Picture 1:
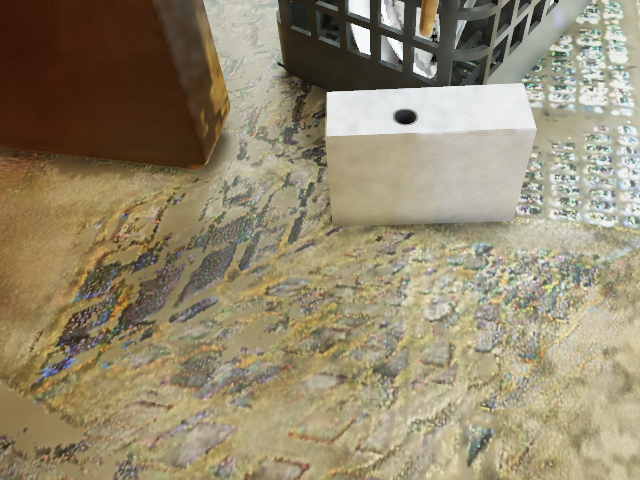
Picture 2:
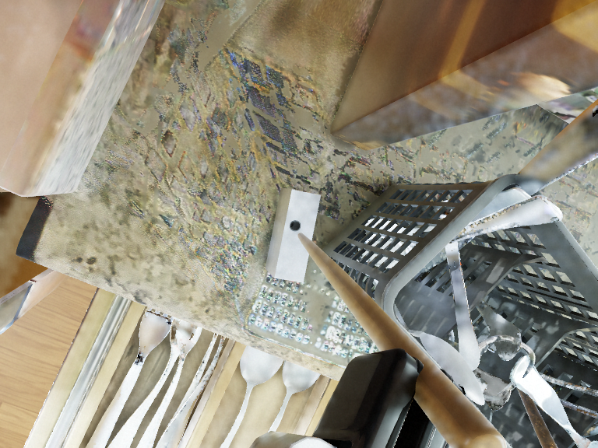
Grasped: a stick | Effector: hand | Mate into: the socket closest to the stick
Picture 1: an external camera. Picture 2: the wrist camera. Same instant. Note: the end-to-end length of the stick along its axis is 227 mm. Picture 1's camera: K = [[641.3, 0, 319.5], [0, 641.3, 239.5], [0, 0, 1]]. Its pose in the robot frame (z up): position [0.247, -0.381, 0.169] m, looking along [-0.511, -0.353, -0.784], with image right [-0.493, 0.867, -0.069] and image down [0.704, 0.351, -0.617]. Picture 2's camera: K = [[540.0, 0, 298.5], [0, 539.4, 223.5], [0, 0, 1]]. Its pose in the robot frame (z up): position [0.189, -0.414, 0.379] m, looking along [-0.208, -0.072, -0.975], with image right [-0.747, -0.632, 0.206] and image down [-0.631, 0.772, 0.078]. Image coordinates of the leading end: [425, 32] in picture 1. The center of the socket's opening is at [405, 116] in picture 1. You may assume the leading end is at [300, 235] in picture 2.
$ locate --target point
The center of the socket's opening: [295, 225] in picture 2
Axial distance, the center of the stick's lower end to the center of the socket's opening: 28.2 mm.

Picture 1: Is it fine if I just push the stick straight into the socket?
No. Swing the stick's rear end 5° left and 3° away from the camera, pivoting on its leading end. Move the stick 4 mm left and 2 mm away from the camera. Then slide it straight in.
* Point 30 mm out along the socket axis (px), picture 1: [409, 21]
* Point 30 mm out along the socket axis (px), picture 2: [305, 230]
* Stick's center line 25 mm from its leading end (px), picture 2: [306, 242]
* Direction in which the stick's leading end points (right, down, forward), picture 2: [-0.13, -0.14, 0.98]
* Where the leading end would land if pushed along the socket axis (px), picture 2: [290, 230]
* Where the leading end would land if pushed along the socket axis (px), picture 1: [419, 121]

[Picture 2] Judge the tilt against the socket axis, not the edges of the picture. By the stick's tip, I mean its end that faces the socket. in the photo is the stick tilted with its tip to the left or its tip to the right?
right

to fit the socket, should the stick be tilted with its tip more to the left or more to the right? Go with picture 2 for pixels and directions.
left
